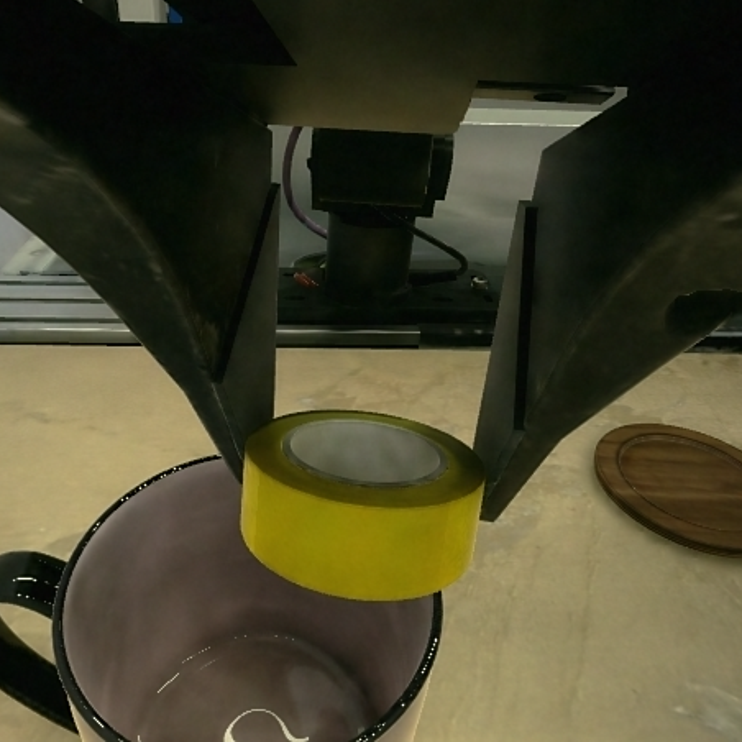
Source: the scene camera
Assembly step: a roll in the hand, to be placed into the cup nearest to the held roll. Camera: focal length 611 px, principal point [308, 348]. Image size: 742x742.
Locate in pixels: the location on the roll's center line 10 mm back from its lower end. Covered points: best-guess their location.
[360, 483]

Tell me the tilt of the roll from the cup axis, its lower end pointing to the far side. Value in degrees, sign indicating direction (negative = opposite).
-17.3

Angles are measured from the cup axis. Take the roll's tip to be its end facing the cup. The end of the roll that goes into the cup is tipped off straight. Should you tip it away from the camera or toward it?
away

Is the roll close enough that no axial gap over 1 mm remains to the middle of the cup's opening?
no

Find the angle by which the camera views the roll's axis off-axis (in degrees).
60.5

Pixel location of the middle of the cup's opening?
[252, 576]

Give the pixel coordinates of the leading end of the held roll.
[355, 528]

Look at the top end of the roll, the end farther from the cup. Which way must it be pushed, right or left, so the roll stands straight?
Left

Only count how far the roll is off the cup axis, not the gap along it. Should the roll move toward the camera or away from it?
away

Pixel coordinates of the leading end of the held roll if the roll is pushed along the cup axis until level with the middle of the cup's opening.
[347, 610]

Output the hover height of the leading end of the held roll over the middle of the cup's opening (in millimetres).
26.5
